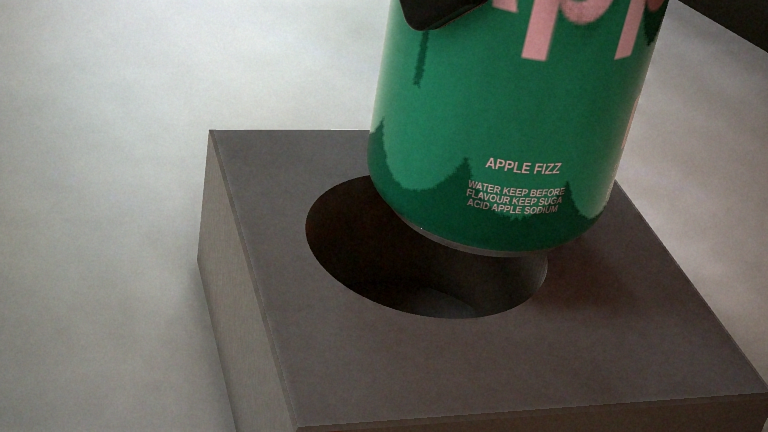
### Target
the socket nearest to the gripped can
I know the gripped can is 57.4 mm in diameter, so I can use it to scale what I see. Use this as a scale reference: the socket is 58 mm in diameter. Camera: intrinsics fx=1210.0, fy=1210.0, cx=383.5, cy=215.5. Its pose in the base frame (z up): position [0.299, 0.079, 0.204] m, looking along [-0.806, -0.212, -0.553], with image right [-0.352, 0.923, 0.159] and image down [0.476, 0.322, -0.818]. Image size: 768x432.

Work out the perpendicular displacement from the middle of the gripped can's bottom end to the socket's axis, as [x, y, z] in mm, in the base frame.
[10.8, -8.3, 0.0]

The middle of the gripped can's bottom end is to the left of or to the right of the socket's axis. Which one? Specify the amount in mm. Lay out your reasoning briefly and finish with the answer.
Bottom at [481, 197], socket at [427, 240]
Gap along the axis ≈ 9.4 mm
Pushed straight in, it lands at [473, 229]
Its miss has a component of 42.6 px to the right
Scale that way ≈ 4.19 px/mm
Offset = 42.6 / 4.19 = 10.2 mm
=> Right, 10.2 mm

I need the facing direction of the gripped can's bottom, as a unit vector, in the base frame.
[-0.03, 0.01, -1.00]

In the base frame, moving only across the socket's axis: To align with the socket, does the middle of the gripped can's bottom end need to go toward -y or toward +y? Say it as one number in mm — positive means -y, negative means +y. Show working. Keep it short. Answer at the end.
Move to the right ≈ -10.2 mm, along [-0.19, 0.98, 0.00]
Move away from the viewer ≈ -9.0 mm, along [-0.98, -0.19, 0.00]
y: -10.2 × 0.98 + -9.0 × -0.19 = -8.3 mm
=> 8.3

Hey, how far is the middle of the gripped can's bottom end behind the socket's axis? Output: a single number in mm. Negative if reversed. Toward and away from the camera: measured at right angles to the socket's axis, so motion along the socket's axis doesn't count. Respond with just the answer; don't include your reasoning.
9.0

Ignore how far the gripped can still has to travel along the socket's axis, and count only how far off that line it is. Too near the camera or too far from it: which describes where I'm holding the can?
Too far from it.

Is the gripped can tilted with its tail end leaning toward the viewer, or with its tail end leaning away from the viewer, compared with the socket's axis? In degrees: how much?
Toward, 2°

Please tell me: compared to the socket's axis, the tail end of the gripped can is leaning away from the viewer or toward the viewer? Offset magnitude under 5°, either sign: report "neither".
neither

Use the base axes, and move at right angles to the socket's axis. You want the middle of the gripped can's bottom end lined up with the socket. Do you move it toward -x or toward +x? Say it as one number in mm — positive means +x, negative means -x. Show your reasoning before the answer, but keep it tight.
Move to the right ≈ -10.2 mm, along [-0.19, 0.98, 0.00]
Move away from the viewer ≈ -9.0 mm, along [-0.98, -0.19, 0.00]
x: -10.2 × -0.19 + -9.0 × -0.98 = 10.8 mm
=> 10.8

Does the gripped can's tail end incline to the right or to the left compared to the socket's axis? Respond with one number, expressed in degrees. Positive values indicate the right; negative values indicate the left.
-1

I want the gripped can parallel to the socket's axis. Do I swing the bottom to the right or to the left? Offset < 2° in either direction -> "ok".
ok

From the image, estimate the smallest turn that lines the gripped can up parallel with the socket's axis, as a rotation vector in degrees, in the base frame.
[0, -2, 0]

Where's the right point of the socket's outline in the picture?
[547, 268]

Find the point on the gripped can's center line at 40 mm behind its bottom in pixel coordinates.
[515, 48]

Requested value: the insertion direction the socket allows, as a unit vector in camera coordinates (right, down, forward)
[-0.16, 0.82, 0.55]

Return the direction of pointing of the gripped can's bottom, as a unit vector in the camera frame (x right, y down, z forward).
[-0.14, 0.80, 0.58]

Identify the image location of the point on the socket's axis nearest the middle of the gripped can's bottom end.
[434, 207]
